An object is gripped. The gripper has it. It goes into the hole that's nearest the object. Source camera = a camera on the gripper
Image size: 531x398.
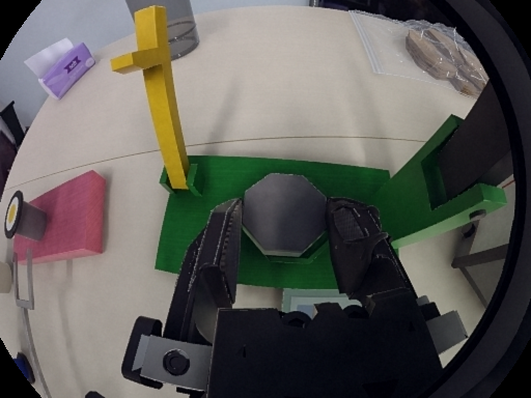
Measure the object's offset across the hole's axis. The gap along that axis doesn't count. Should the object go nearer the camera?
No
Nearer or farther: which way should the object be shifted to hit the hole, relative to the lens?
Farther
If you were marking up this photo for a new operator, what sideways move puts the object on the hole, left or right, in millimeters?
Right, 4.8 mm
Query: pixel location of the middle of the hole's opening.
(292, 216)
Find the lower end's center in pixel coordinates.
(283, 217)
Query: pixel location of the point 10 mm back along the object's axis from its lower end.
(285, 210)
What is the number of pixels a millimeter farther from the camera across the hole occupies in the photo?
1.6
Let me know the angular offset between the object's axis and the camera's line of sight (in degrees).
22 degrees
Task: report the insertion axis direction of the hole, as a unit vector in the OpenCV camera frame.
[0.02, 0.36, 0.93]
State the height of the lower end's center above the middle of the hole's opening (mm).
4.7 mm
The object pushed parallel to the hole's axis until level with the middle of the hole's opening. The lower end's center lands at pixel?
(283, 219)
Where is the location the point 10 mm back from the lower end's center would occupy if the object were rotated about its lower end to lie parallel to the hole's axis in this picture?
(284, 212)
